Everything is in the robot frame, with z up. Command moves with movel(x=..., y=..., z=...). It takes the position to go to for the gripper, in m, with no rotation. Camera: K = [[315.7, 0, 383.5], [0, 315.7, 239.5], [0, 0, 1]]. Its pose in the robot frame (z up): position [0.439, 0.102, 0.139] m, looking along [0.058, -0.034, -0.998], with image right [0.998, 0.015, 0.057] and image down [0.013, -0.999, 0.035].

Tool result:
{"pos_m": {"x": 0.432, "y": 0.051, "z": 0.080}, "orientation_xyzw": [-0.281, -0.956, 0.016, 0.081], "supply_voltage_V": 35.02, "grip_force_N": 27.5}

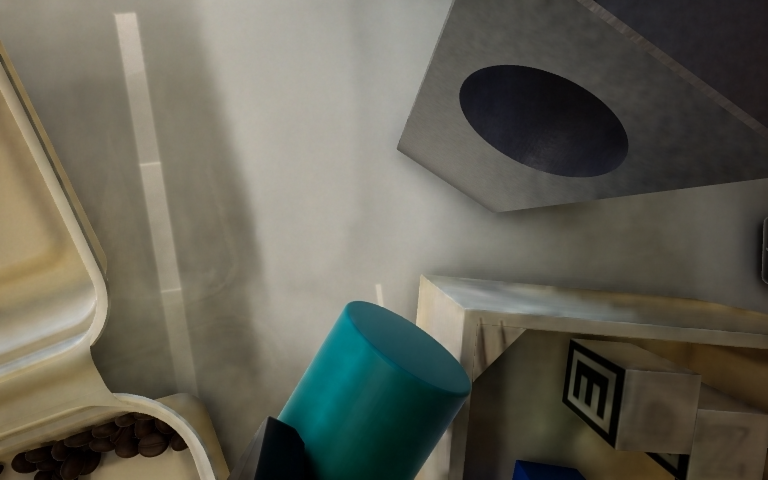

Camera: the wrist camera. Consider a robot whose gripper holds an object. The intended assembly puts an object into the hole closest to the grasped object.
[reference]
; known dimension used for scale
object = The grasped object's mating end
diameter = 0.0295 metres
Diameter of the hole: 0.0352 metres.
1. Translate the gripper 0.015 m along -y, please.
movel(x=0.432, y=0.036, z=0.080)
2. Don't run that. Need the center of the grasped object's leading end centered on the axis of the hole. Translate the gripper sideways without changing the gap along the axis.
movel(x=0.431, y=0.052, z=0.078)
